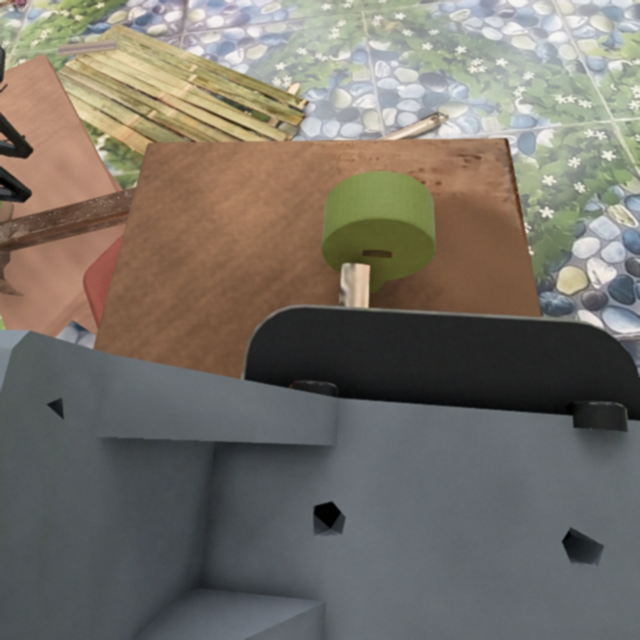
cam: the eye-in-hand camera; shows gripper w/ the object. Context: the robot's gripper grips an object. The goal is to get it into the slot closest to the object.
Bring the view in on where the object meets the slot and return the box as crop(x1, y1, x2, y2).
crop(280, 190, 410, 320)
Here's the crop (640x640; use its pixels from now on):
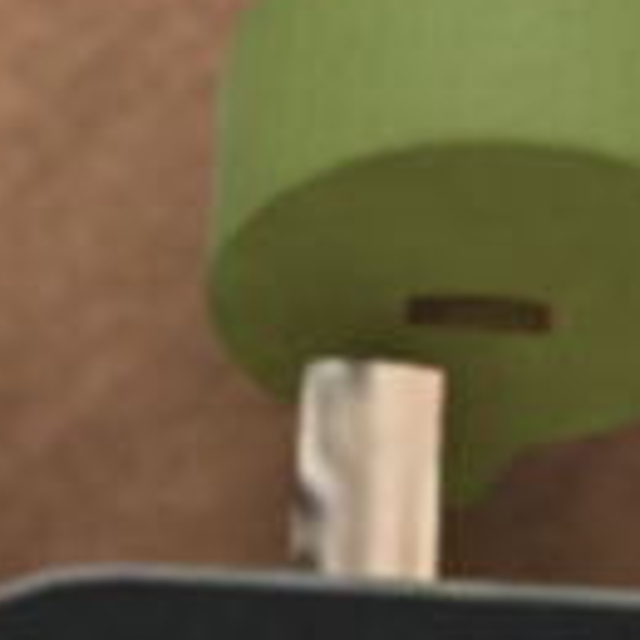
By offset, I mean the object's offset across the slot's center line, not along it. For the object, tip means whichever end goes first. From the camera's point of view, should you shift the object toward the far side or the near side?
The near side
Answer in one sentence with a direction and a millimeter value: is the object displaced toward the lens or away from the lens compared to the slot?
It is displaced 2.5 mm away from the lens.
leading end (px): [372, 376]
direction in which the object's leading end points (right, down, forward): [0.07, -0.91, 0.40]
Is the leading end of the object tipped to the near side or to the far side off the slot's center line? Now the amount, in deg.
0°
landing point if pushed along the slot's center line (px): [374, 326]
